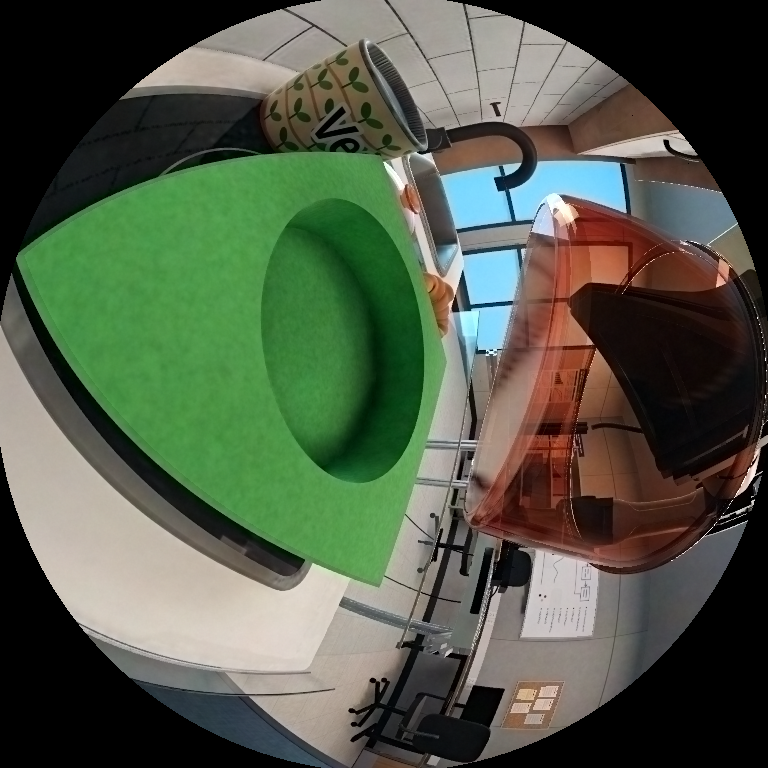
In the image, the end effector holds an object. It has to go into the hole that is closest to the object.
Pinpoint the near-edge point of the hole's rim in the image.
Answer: (261, 338)

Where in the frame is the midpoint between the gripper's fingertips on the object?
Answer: (580, 296)

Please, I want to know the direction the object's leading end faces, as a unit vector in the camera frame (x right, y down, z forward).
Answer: [-0.91, -0.27, 0.32]

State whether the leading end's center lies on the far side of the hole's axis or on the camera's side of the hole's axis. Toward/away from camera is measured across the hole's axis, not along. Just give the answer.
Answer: camera's side

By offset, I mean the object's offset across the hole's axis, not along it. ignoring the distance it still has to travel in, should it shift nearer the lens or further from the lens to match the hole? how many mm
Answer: further from the lens, 2.2 mm

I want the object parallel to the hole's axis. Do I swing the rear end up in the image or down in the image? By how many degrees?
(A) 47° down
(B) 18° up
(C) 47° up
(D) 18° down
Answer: B

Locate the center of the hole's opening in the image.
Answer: (378, 336)

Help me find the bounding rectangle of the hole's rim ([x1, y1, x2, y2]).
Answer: [262, 199, 424, 483]

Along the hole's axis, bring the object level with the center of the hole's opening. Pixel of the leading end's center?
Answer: (377, 366)

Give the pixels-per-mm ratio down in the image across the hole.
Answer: 3.4

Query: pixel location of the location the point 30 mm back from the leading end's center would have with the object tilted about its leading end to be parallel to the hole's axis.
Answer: (621, 354)

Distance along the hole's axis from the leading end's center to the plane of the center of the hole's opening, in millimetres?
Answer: 36.1 mm

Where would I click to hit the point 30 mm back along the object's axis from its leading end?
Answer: (611, 391)

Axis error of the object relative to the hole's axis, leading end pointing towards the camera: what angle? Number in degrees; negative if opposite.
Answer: 5
